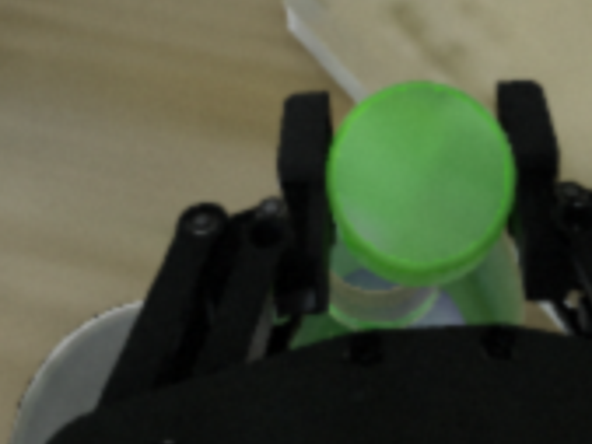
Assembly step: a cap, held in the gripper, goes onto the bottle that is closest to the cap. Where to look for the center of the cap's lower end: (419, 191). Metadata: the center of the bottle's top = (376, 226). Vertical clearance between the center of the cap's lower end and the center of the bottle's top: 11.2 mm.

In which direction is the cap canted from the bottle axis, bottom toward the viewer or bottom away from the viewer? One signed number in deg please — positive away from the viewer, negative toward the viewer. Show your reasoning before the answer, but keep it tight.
Bottom at (419, 191)
10 mm back along its center line: (418, 180)
If it were straight, that would be at (418, 170)
The difference has a component of 8.9 px toward the viewer
At about 6.09 px/mm, that's 8.9 / 6.09 = 1.5 mm
Its upper end leans asin(1.5 / 10) = 9° that way, so its bottom points away from the viewer
Answer: 9
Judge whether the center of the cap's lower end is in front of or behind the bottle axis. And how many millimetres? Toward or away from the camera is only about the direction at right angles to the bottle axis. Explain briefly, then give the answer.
Bottom at (419, 191), bottle at (376, 226)
Gap along the axis ≈ 11.2 mm
Pushed straight on, it lands at (419, 213)
Its miss has a component of 10.6 px away from the viewer
Scale that way ≈ 5.66 px/mm
Offset = 10.6 / 5.66 = 1.9 mm
Answer: 1.9 mm behind
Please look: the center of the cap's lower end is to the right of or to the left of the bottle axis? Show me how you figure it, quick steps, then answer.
Bottom at (419, 191), bottle at (376, 226)
Gap along the axis ≈ 11.2 mm
Pushed straight on, it lands at (419, 213)
Its miss has a component of 43.7 px to the right
Scale that way ≈ 5.6 px/mm
Offset = 43.7 / 5.6 = 7.8 mm
Answer: Right
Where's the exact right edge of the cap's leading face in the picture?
(507, 185)
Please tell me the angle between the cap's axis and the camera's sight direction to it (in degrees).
10
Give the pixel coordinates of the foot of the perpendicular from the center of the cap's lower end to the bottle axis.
(373, 205)
